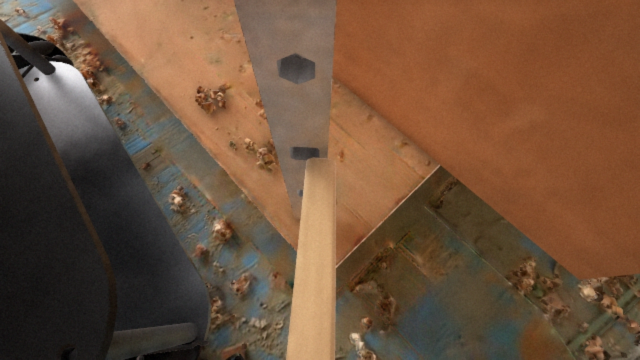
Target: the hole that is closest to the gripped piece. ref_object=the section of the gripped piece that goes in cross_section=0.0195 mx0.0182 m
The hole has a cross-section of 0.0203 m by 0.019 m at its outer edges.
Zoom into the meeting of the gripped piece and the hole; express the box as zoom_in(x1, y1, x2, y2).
zoom_in(230, 100, 400, 270)
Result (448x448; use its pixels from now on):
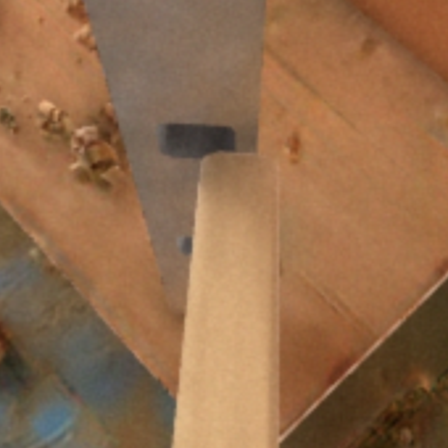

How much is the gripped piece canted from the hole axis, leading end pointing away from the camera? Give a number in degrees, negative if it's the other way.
27
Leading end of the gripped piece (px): [239, 177]
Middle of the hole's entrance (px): [196, 142]
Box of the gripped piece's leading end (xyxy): [202, 147, 277, 204]
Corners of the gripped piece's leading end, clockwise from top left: [205, 147], [277, 153], [270, 204], [202, 199]
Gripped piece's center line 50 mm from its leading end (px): [231, 326]
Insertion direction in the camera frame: [0.05, -0.92, 0.39]
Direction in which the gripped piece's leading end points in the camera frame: [0.03, -0.65, 0.76]
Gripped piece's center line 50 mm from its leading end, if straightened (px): [227, 373]
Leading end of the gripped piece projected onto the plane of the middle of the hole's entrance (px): [240, 144]
